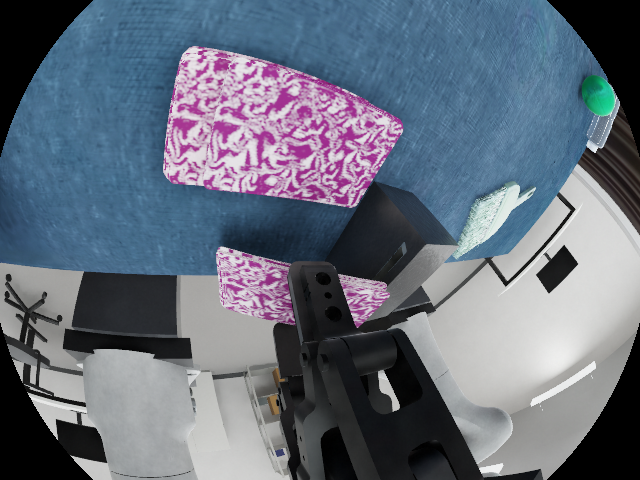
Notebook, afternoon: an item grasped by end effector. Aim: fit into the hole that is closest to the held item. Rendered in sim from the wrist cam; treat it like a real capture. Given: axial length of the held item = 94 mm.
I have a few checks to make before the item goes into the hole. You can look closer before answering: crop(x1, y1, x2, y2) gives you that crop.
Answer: crop(190, 160, 510, 480)
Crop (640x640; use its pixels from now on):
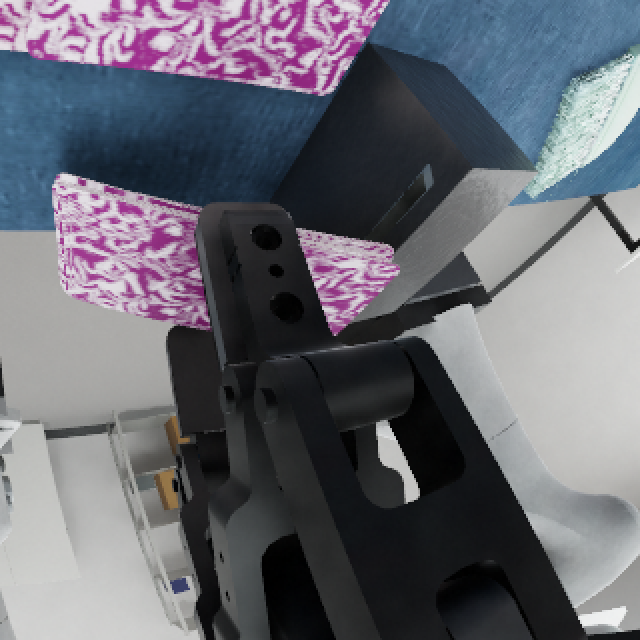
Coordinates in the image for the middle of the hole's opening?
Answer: [368, 244]
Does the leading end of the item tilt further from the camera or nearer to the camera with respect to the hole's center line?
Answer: nearer
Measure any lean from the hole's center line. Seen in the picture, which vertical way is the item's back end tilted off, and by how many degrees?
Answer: Up, 17.5°
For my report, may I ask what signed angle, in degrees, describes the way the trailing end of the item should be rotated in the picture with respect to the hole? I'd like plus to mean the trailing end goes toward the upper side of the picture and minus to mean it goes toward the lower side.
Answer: -17.5°
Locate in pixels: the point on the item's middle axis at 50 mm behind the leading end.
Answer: [200, 280]
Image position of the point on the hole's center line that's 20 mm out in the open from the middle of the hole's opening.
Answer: [318, 250]
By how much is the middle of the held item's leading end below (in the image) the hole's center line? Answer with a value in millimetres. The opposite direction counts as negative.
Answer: 19
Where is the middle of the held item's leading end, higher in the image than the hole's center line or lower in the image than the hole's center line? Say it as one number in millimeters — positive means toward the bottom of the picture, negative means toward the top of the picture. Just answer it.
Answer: 19
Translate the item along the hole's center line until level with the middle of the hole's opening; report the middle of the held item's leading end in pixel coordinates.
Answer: [368, 307]
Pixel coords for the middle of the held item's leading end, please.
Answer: [360, 308]
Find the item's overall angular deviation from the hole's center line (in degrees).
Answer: 24.8°
